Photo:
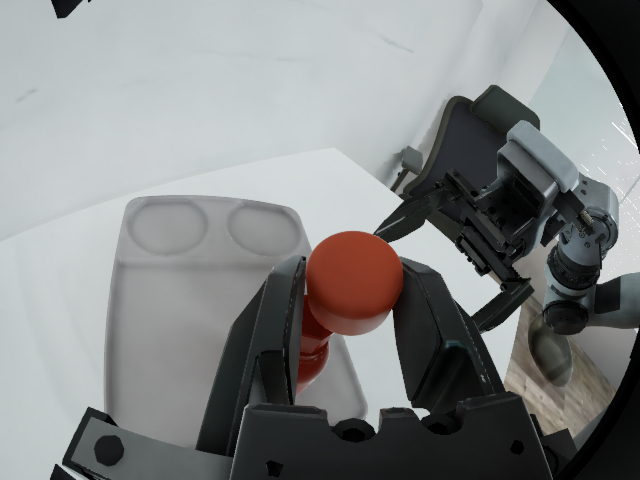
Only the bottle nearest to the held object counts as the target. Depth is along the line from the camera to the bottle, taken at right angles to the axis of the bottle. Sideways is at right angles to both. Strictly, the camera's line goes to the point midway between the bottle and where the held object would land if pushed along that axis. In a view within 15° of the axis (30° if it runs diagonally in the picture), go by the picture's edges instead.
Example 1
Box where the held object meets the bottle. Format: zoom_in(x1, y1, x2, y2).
zoom_in(230, 250, 420, 440)
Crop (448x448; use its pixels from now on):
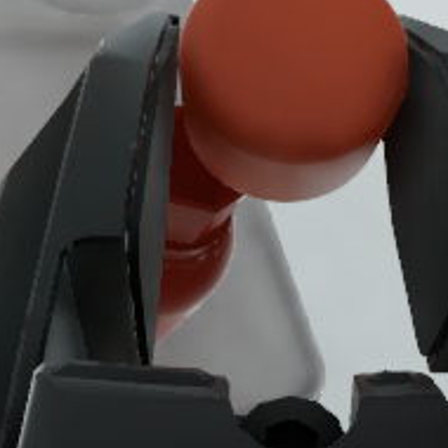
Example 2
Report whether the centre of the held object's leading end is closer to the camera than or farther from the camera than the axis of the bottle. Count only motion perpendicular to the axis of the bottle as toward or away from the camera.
closer
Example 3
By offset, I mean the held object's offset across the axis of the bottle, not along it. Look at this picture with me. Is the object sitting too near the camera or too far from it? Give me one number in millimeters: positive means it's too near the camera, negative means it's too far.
+10 mm
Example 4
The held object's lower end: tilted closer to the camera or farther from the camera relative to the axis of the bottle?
farther
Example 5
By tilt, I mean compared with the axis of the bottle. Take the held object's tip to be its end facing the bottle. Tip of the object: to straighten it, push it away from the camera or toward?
Toward
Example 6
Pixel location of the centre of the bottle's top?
(197, 156)
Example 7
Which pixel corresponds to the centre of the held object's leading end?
(283, 107)
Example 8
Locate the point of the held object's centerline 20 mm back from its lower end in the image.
(297, 43)
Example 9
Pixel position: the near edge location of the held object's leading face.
(234, 190)
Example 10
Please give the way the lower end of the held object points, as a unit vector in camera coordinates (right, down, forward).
[0.00, 0.57, 0.82]
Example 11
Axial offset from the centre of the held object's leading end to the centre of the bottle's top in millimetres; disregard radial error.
36 mm
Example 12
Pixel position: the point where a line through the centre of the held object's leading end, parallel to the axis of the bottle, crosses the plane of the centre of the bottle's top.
(202, 211)
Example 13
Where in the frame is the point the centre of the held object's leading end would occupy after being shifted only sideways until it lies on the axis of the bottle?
(272, 45)
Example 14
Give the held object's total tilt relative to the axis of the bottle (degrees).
24°
